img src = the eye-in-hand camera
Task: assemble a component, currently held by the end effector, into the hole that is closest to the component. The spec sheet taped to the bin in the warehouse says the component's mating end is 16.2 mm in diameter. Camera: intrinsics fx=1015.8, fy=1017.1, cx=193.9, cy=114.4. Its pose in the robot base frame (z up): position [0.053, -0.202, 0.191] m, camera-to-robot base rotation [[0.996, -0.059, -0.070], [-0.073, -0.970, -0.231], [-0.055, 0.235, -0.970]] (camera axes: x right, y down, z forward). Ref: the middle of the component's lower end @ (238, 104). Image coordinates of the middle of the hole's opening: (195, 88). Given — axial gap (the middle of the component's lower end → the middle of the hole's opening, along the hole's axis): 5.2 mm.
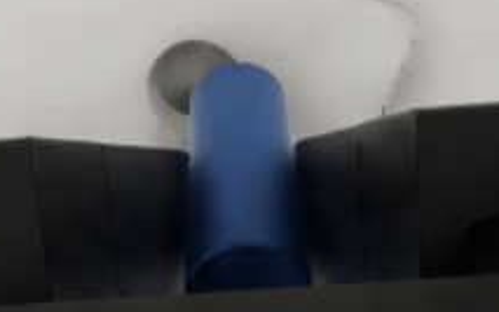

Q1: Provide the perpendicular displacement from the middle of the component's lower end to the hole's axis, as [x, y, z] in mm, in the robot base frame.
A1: [-7.4, 2.0, 0.0]

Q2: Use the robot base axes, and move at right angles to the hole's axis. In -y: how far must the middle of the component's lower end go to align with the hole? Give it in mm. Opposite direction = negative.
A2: -2

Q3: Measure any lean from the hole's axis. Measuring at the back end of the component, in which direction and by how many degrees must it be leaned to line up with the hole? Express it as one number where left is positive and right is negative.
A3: +2°

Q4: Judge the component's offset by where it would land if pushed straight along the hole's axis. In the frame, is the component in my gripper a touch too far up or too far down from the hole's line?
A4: down

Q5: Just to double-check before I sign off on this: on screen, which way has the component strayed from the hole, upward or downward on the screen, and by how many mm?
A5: Downward, 1 mm

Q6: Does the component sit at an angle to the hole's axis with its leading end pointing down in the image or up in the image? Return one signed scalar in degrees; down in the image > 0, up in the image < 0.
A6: -15

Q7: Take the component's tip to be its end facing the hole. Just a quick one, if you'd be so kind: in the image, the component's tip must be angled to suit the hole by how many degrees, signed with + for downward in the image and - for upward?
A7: +15°
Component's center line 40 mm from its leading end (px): (242, 245)
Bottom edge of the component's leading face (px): (237, 145)
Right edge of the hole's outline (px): (244, 89)
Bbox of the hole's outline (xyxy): [146, 40, 244, 135]
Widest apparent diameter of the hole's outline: 98 px
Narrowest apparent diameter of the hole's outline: 95 px
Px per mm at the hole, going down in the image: 5.7
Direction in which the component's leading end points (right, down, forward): [0.02, -0.48, 0.88]
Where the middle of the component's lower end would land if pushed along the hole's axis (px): (238, 97)
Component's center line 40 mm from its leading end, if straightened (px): (234, 173)
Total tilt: 15 degrees
